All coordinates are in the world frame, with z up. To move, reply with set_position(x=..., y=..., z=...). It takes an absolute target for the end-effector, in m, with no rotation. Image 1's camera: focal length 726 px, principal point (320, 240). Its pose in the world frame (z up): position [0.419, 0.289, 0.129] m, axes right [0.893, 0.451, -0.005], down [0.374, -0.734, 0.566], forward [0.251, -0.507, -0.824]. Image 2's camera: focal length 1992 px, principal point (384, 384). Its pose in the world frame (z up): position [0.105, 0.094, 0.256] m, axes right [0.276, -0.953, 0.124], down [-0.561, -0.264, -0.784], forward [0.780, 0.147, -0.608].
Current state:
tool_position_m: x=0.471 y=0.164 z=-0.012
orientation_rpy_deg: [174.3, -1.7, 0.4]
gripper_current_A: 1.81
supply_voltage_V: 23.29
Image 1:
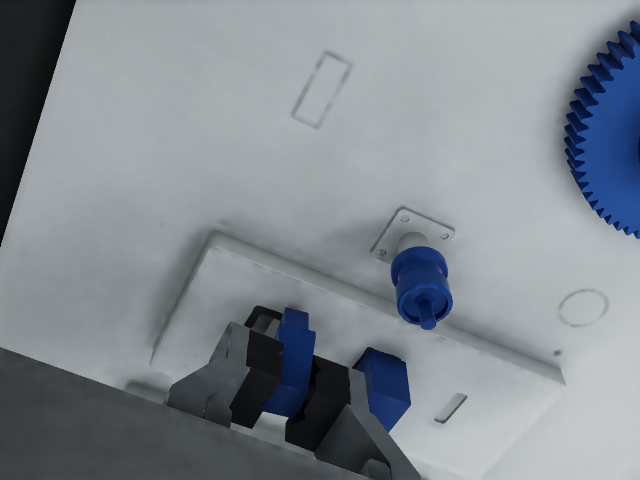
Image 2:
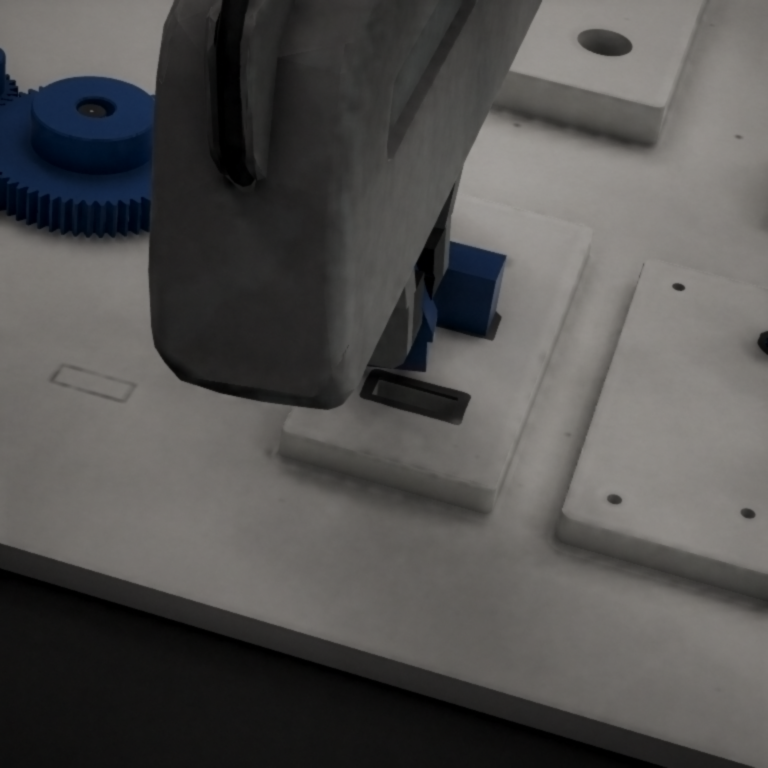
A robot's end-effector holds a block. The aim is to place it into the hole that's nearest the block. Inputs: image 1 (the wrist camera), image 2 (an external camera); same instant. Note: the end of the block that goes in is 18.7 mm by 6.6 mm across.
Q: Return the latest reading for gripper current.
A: 1.81 A
